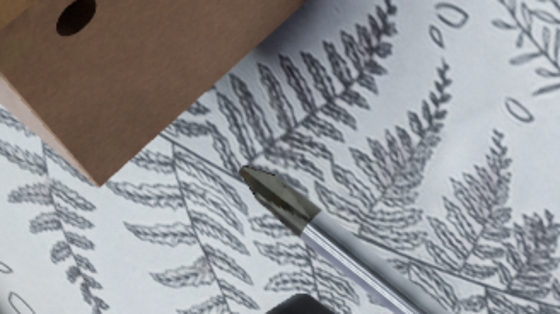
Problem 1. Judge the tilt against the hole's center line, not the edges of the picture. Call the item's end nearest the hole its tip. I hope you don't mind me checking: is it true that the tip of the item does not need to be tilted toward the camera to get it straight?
Yes
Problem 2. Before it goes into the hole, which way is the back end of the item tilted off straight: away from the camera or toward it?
The back end is tilted 3° away from the camera.
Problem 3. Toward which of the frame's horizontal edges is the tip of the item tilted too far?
Toward the bottom edge
